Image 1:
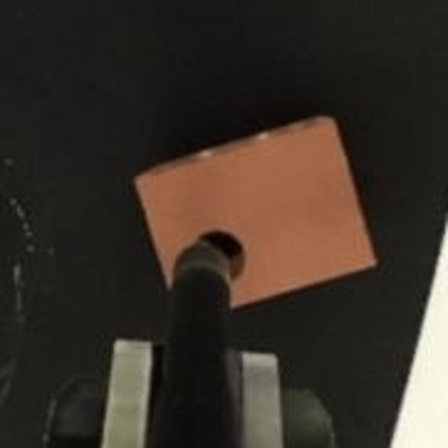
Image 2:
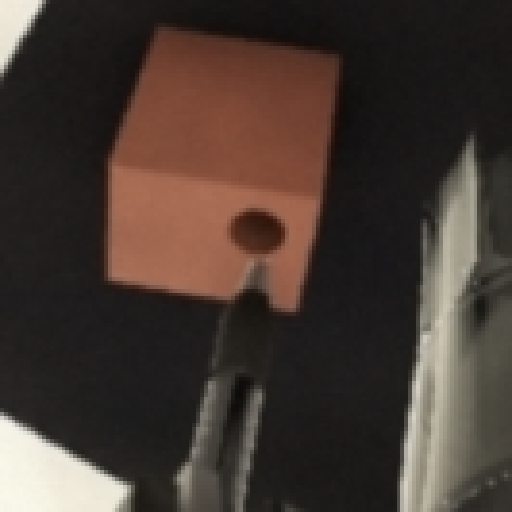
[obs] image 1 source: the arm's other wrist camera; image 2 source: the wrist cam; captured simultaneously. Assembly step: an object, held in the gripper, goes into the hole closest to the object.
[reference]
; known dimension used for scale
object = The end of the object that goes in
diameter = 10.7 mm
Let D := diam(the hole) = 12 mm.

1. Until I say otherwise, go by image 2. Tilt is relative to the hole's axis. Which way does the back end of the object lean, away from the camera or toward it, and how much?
Toward the camera, 5.4 degrees.

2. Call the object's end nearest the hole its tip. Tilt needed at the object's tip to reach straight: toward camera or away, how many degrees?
Toward, 5.4°

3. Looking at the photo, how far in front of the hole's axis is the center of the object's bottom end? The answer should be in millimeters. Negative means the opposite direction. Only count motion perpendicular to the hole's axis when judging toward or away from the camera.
-3.7

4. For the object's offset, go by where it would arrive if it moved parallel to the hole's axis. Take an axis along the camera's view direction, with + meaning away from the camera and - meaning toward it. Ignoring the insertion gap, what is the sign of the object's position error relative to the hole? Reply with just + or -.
+

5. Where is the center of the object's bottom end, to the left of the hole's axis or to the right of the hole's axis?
right

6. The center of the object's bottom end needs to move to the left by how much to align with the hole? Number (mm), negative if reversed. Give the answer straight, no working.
1.9

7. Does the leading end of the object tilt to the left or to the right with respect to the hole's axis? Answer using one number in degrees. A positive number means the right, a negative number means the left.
0.9

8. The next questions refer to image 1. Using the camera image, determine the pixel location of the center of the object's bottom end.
[202, 248]

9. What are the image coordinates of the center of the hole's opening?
[217, 259]

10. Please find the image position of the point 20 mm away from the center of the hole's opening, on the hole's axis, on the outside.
[213, 274]

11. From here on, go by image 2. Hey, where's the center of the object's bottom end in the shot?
[260, 264]

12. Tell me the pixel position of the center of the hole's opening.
[257, 232]

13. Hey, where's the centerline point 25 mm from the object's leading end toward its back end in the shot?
[245, 340]

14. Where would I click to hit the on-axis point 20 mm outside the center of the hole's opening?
[244, 297]

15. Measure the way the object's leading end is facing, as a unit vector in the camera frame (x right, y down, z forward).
[0.16, -0.68, 0.72]

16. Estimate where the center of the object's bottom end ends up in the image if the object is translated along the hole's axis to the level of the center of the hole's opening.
[263, 247]

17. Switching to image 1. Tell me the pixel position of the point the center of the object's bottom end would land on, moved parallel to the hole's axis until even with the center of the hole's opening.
[203, 244]
